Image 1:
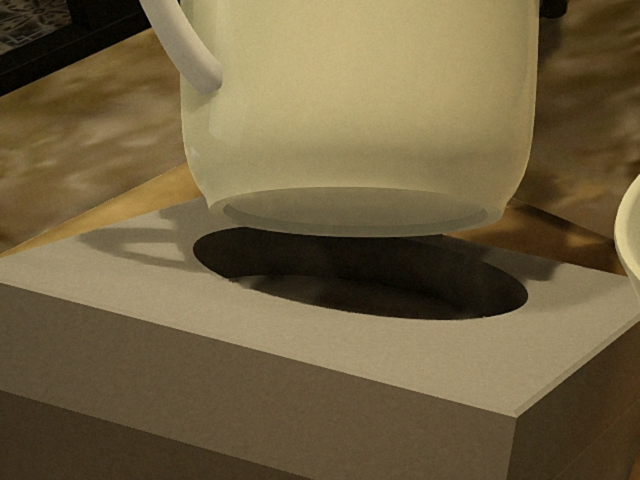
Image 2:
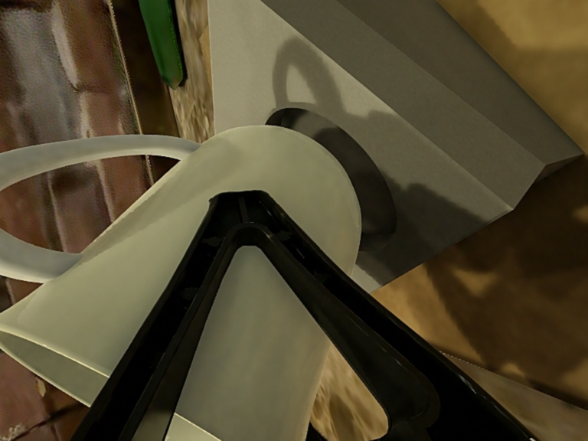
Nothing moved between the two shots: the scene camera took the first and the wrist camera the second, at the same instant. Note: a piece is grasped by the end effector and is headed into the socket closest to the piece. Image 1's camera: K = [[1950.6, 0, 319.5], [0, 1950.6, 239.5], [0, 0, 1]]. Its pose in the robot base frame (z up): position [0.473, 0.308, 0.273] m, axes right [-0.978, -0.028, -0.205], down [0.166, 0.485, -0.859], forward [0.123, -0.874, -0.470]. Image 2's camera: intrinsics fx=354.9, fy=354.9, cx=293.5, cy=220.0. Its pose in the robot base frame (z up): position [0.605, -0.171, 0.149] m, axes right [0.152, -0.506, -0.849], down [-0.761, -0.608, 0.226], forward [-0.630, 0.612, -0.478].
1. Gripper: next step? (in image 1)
Tilt the piece's tail end 7° right and 22° closer to the camera, pivoting on its leading end. Move the piece 2.9 mm right and 9.6 mm farther from the camera. Then slide it straight in.
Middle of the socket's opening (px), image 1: x=360, y=269
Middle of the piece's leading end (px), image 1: x=355, y=213
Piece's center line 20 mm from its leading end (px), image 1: x=357, y=124
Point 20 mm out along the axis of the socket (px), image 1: x=373, y=182
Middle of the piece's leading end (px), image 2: x=283, y=191
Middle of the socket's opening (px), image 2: x=322, y=186
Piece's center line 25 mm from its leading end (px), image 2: x=259, y=231
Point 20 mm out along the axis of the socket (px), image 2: x=291, y=213
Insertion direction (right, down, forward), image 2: [0.68, -0.61, 0.40]
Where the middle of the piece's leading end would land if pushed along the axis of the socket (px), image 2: x=305, y=172
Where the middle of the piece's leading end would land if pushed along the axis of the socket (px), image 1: x=346, y=277
